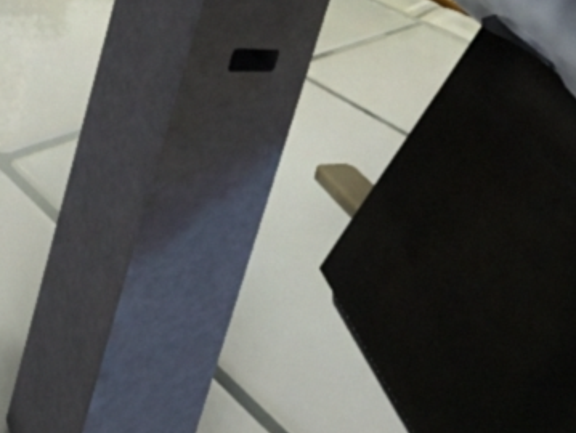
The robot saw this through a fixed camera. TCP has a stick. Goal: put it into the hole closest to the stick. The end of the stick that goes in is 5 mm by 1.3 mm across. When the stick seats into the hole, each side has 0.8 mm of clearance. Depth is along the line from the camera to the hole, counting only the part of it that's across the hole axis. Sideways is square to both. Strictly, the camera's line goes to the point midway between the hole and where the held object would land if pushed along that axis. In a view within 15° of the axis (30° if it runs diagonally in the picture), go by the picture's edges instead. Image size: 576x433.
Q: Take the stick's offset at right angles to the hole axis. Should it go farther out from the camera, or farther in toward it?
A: Farther in toward the camera, 5 mm.

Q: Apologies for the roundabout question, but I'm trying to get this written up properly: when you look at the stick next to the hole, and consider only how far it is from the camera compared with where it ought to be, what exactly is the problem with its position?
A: It's too far from the camera

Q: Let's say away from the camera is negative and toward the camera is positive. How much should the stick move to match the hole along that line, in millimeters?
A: +5 mm

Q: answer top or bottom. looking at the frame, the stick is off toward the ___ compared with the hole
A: bottom

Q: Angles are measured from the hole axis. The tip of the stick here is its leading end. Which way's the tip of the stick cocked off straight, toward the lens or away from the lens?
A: Away

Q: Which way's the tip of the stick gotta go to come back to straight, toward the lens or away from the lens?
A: Toward
